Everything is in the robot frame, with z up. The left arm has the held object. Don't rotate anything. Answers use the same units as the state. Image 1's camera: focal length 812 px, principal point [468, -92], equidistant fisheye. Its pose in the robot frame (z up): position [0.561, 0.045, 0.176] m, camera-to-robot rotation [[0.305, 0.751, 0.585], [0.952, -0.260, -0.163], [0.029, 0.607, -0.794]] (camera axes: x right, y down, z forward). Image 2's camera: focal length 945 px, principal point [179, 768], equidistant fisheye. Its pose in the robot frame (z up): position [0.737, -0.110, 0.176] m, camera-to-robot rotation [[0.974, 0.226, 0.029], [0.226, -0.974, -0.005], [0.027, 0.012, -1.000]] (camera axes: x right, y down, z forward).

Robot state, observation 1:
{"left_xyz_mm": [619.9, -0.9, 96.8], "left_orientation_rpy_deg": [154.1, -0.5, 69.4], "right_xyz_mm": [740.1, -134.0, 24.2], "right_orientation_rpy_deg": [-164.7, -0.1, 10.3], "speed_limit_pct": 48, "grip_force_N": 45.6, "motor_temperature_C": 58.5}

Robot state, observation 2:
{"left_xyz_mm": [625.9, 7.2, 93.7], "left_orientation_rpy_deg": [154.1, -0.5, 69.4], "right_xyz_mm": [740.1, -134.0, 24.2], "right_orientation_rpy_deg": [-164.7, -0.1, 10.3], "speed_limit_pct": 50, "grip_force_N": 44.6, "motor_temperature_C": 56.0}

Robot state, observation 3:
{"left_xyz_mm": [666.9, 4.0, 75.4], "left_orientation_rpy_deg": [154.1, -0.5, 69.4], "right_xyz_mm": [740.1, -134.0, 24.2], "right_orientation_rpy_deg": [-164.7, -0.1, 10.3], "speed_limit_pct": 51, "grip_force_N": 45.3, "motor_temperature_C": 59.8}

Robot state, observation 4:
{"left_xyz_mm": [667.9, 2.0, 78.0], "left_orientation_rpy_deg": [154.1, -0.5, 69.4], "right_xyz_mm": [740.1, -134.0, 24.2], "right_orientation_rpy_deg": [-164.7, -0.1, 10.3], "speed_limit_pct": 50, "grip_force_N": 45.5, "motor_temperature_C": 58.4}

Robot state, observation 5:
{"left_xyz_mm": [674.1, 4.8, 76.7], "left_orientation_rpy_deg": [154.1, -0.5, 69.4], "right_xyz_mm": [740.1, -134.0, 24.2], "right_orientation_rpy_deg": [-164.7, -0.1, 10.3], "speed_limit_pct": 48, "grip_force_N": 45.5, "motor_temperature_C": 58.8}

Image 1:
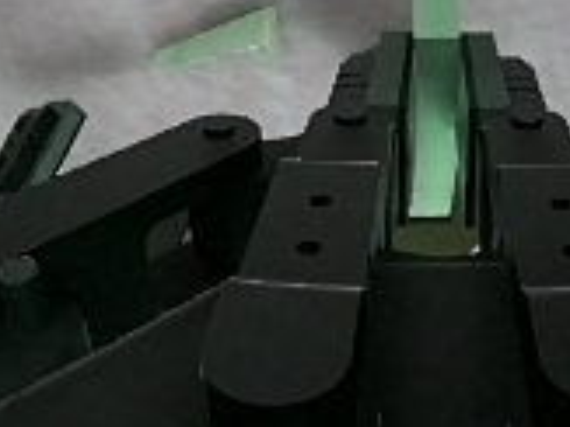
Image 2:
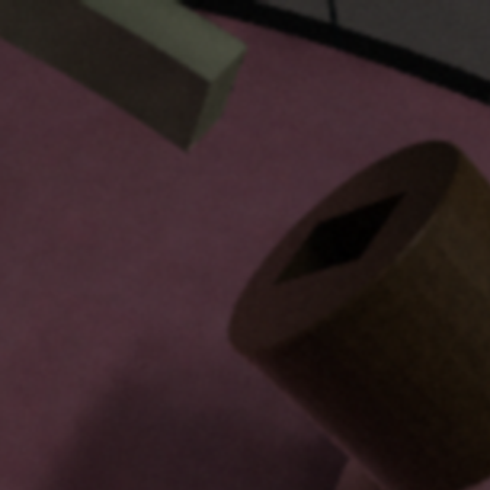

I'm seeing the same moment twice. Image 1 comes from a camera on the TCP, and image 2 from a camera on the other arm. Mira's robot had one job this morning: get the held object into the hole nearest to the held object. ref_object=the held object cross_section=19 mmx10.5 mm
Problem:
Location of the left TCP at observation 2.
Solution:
[625.9, 7.2, 93.7]
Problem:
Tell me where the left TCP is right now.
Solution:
[674.1, 4.8, 76.7]
